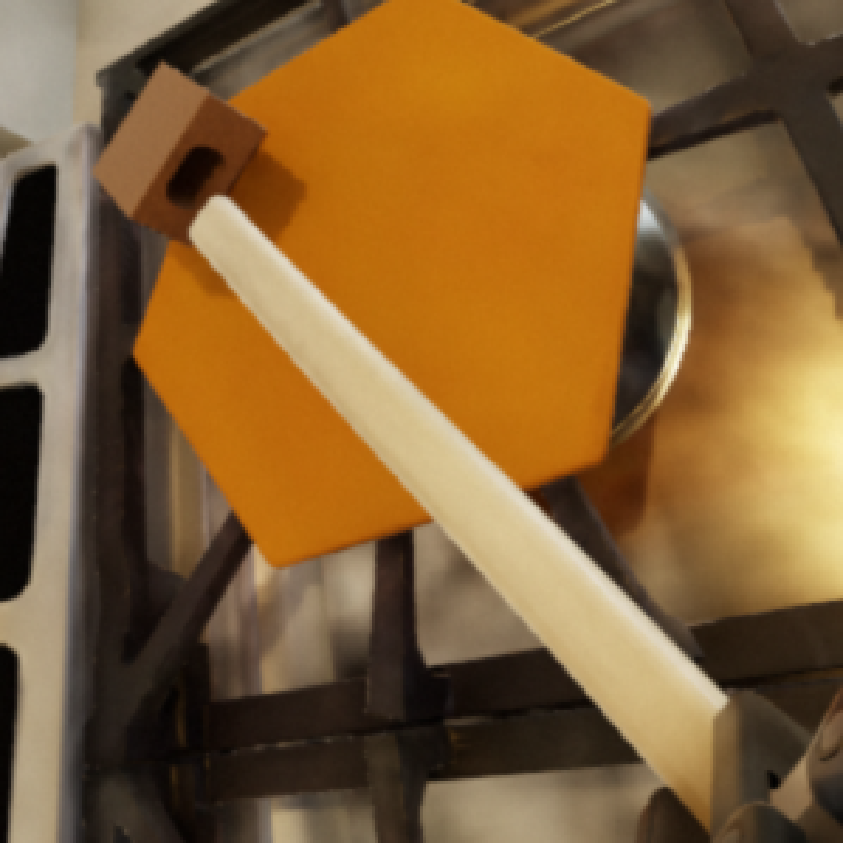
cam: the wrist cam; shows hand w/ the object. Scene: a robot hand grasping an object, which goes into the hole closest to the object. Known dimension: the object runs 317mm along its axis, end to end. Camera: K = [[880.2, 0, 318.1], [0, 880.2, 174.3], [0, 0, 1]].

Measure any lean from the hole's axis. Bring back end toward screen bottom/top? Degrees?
Toward screen top, 11°
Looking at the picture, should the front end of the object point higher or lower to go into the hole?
lower
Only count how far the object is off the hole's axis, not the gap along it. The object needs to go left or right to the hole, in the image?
Right
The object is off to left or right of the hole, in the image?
Left
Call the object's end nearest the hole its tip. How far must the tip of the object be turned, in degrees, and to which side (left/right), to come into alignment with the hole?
7 degrees, right
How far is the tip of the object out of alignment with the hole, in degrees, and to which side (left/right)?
7 degrees, left
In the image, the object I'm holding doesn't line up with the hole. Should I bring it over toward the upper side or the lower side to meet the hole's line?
upper
